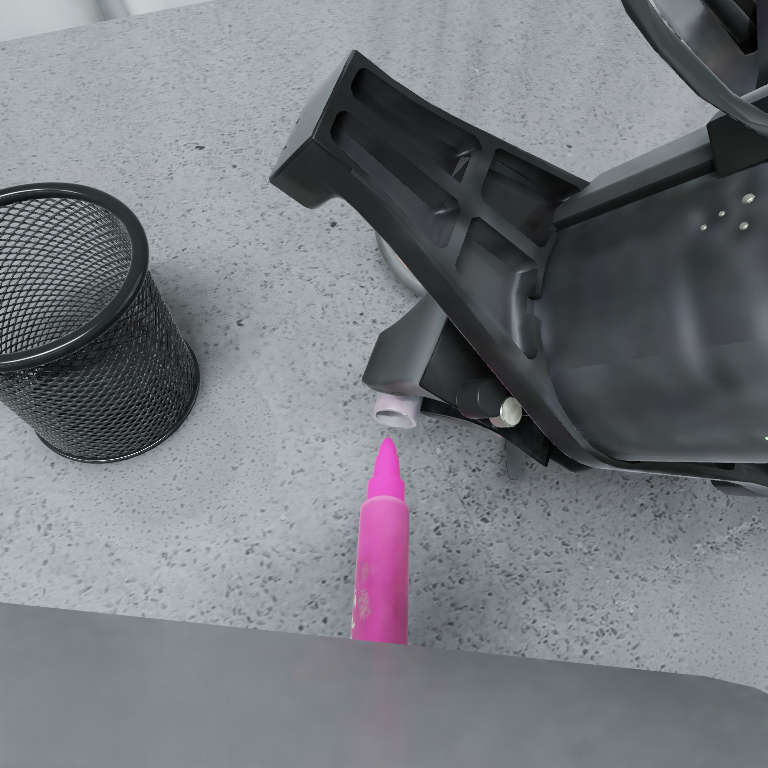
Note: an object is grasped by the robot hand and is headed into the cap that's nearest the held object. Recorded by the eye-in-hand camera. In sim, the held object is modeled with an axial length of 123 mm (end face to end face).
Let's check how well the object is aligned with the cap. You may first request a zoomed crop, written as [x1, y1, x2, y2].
[330, 370, 470, 510]
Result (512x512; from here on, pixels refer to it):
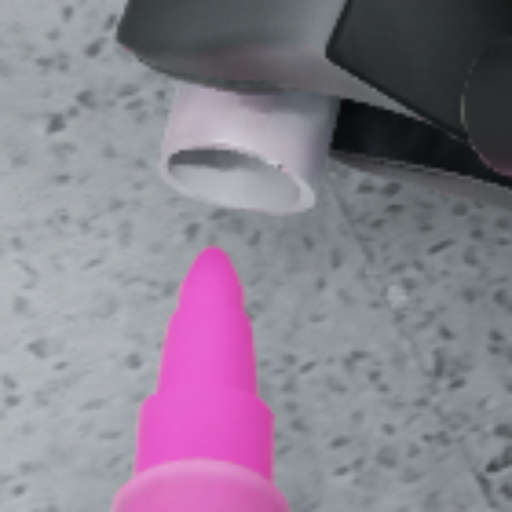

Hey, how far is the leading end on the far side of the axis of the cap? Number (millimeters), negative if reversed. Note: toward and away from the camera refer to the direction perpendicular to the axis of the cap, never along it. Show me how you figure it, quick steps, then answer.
Leading end at (213, 249), cap at (233, 179)
Gap along the axis ≈ 6.1 mm
Pushed straight in, it lands at (228, 188)
Its miss has a component of 10.0 px to the far side
Scale that way ≈ 4.26 px/mm
Offset = 10.0 / 4.26 = 2.3 mm
So: 2.3

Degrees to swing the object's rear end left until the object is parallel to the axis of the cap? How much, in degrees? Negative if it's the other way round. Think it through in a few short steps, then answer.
Leading end at (213, 249)
20 mm back along its center line: (204, 447)
If it were straight, that would be at (159, 459)
The difference has a component of 40.3 px right
At about 11.69 px/mm, that's 40.3 / 11.69 = 3.4 mm
Its rear end leans asin(3.4 / 20) = 10° that way, so its leading end points left
So: 10

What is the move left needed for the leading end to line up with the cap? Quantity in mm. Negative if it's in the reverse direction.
-0.2

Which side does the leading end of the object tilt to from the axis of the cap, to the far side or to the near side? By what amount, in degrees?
13° to the far side

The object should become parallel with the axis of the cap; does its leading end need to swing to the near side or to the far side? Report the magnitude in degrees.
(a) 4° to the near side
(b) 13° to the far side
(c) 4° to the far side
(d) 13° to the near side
d
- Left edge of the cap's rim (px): (166, 162)
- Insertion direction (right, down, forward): [0.24, -0.87, 0.44]
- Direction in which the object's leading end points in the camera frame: [0.04, -0.78, 0.62]
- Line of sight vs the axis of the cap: 67°
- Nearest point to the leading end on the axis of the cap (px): (218, 240)
